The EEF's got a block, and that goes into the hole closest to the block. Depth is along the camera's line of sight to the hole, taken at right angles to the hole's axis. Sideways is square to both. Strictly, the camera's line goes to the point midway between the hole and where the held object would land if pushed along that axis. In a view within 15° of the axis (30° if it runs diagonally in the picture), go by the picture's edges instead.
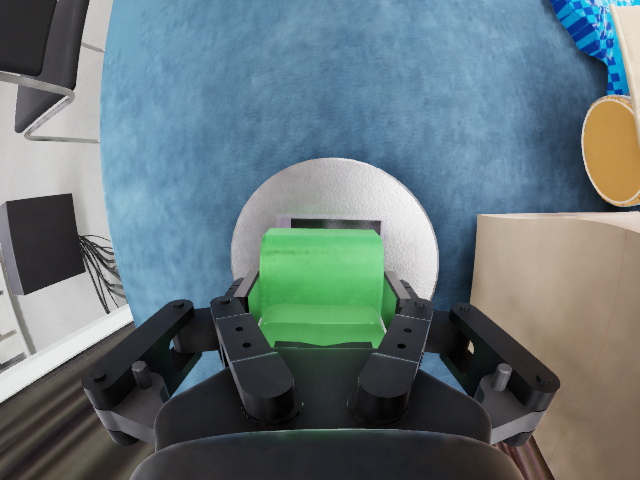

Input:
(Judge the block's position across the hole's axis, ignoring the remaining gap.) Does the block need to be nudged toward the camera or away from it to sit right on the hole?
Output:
Toward it
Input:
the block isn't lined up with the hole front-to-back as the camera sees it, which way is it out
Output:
back, away from the camera
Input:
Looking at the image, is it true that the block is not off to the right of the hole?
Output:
Yes
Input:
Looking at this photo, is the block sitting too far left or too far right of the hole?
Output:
It's sitting too far left.
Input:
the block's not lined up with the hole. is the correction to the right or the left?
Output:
to the right
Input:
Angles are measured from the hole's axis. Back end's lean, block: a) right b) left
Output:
a
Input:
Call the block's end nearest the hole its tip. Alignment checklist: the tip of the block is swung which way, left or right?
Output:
left
